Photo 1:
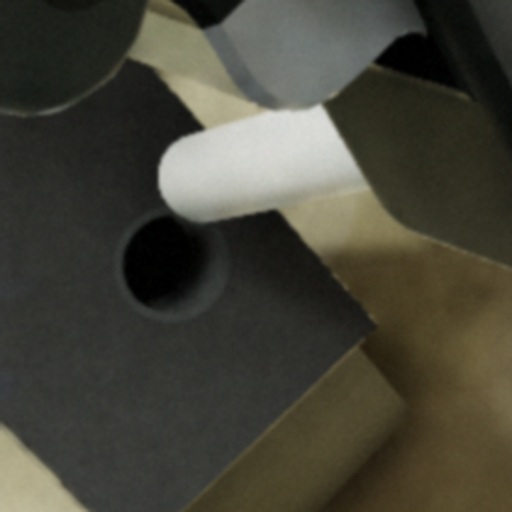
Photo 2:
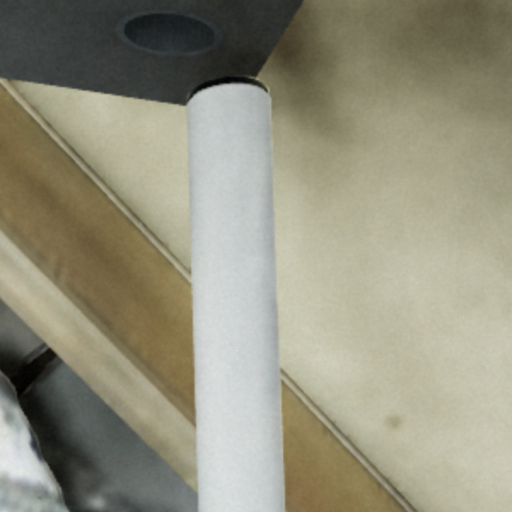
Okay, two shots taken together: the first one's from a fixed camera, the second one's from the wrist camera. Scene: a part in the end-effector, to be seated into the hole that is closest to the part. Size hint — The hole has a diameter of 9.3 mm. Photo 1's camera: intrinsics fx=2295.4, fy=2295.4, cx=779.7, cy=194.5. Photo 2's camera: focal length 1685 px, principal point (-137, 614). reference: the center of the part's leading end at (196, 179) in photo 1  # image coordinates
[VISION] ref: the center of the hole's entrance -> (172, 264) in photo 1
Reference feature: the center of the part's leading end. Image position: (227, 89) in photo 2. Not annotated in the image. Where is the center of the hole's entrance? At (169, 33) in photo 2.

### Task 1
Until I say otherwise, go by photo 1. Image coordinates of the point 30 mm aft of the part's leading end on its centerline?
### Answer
(327, 146)
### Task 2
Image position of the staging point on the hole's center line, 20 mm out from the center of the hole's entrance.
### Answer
(230, 283)
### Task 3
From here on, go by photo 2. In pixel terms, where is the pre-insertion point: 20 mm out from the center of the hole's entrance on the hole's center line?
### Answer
(141, 223)
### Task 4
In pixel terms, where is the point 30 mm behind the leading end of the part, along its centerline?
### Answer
(237, 387)
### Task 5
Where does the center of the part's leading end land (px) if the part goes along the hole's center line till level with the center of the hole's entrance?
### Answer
(238, 17)
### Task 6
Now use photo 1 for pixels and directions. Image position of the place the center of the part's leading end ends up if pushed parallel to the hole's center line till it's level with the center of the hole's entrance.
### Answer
(176, 175)
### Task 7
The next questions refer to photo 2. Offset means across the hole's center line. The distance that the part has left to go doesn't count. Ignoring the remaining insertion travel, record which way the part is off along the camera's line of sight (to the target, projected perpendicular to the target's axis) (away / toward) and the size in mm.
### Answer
Toward, 5.3 mm
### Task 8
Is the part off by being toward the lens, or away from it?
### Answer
Toward the lens, 5.3 mm.
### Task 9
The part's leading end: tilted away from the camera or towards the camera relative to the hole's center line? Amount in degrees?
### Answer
away, 1°
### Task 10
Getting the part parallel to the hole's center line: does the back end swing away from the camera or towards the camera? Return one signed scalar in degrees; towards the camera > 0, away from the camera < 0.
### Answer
-1
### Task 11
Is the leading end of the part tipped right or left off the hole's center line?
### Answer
left
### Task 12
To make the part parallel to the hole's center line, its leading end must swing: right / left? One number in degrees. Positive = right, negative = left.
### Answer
10
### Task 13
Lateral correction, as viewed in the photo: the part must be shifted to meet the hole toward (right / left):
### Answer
Left
